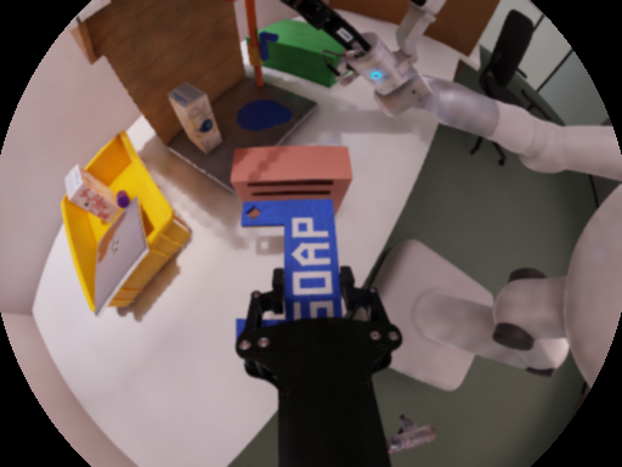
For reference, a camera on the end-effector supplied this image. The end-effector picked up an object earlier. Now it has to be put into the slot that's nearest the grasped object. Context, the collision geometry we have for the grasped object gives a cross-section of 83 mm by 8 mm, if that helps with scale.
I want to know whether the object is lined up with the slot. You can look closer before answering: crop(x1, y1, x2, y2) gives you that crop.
crop(130, 130, 370, 370)
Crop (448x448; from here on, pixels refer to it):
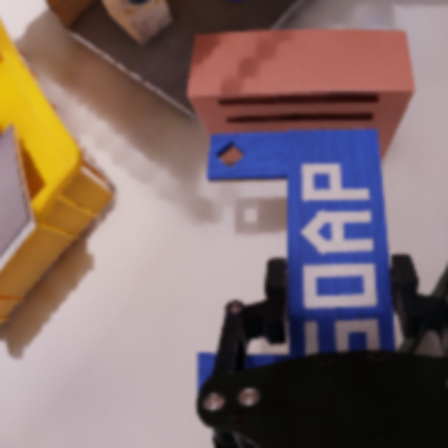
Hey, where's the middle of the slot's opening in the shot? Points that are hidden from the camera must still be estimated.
(298, 99)
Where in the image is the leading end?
(293, 134)
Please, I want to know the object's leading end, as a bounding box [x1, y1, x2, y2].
[211, 128, 376, 139]
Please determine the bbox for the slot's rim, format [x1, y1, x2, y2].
[217, 94, 380, 105]
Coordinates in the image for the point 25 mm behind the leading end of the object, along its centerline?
(293, 179)
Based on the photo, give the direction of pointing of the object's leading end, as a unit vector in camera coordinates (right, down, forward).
[-0.04, -0.92, 0.39]
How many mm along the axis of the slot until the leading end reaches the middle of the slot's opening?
20.1 mm
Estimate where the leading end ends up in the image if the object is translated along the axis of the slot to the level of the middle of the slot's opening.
(293, 98)
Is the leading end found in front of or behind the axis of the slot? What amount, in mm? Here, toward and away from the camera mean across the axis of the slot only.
Hard to tell from this view: somewhere between 7.0 mm in front and 4.0 mm behind. A closer look or another angle would help.
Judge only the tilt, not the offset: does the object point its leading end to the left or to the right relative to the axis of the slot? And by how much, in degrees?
1° right
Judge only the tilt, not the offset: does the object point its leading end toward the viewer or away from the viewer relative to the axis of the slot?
away
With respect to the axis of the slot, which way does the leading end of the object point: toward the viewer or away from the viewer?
away
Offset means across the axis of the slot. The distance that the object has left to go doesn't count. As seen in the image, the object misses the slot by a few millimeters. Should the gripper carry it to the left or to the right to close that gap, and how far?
To the right, 2.7 mm
